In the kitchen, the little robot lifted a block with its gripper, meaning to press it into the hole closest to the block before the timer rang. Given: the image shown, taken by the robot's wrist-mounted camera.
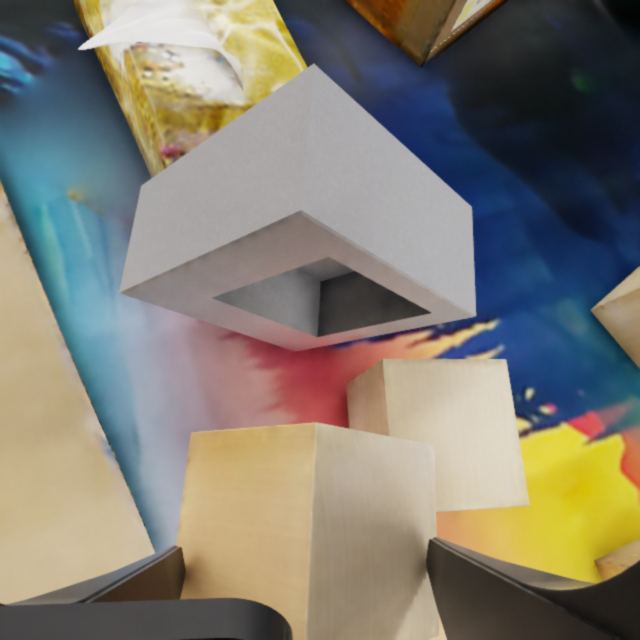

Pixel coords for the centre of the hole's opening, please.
(321, 305)
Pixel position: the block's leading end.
(312, 438)
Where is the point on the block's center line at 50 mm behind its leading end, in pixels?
(303, 604)
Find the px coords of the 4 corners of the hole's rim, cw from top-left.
(210, 297), (328, 256), (432, 313), (317, 337)
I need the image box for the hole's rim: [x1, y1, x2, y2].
[210, 256, 432, 337]
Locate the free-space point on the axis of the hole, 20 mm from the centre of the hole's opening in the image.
(318, 355)
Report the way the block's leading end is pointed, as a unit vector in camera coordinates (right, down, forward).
[0.05, -0.94, 0.33]
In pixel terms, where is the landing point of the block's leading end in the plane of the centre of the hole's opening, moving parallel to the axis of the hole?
(321, 299)
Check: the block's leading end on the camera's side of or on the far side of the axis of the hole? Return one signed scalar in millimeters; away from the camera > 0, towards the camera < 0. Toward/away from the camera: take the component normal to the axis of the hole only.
-6
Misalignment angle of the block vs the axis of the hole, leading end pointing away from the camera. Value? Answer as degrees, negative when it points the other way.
0.4
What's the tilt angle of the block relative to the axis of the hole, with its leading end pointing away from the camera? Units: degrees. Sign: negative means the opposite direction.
0.4
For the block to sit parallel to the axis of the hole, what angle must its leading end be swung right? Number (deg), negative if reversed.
0.8
